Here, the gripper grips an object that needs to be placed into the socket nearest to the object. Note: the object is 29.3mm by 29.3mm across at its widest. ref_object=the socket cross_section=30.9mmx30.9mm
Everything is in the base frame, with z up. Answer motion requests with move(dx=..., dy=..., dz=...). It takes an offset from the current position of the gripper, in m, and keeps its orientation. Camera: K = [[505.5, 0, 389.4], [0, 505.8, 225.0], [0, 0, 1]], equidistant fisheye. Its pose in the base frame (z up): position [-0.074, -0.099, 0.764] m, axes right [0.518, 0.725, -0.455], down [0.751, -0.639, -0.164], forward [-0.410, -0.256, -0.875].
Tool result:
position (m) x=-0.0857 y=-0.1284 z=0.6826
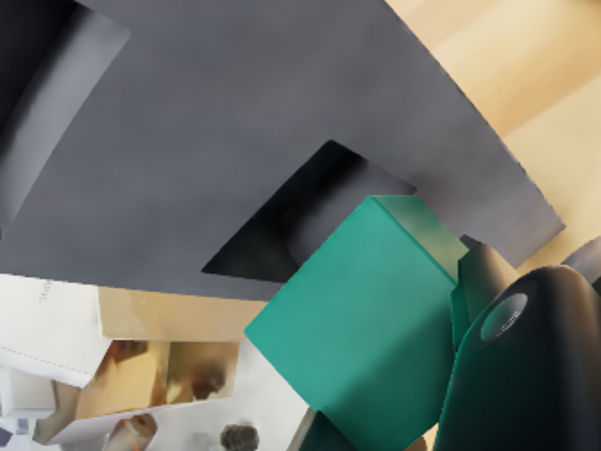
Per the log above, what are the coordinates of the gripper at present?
x=-0.0857 y=-0.1284 z=0.6826
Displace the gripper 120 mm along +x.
move(dx=0.1200, dy=0.0000, dz=0.0000)
